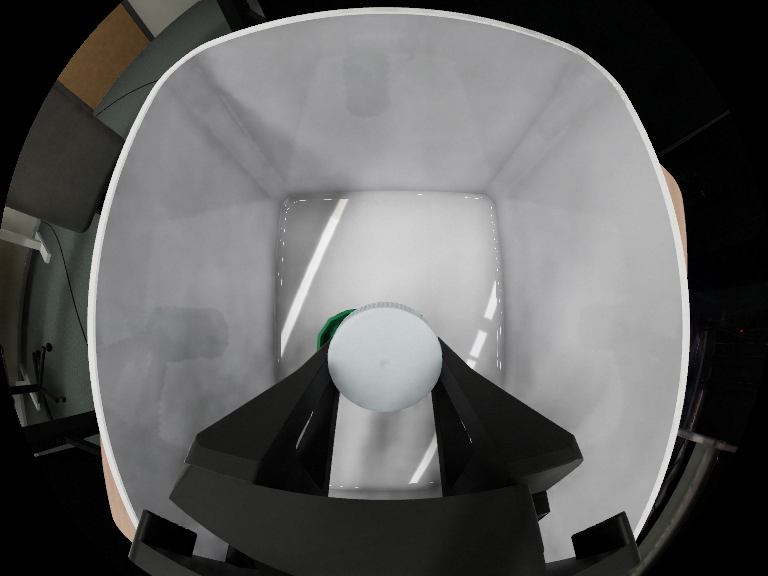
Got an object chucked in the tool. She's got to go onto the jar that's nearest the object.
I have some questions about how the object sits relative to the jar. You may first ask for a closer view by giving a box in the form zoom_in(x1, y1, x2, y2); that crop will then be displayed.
zoom_in(320, 220, 550, 450)
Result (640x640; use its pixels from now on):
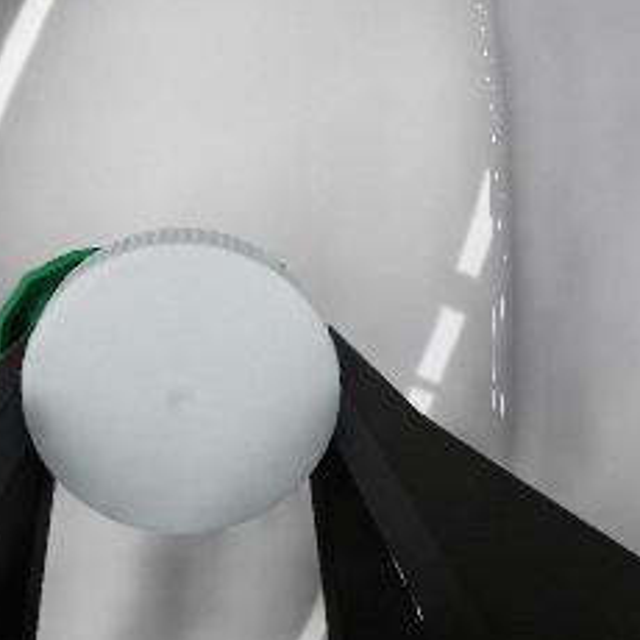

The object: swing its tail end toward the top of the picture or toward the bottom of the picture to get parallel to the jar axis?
Up

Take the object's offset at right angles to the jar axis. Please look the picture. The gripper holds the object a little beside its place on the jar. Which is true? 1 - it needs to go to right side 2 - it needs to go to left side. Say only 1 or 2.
2

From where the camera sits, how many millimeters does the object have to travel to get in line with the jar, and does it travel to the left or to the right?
13.5 mm, to the left

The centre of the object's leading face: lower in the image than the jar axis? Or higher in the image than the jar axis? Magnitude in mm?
Lower, 0.4 mm
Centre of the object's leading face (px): (181, 375)
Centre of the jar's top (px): (96, 358)
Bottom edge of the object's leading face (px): (181, 503)
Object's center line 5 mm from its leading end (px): (181, 389)
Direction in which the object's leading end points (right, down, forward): [0.01, -0.12, 0.99]

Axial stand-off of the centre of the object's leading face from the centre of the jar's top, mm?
Hard to tell when looking along the axis: roughly 6 to 19 mm. A side view would help.
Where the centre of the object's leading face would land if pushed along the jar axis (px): (181, 361)
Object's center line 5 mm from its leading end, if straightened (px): (181, 380)
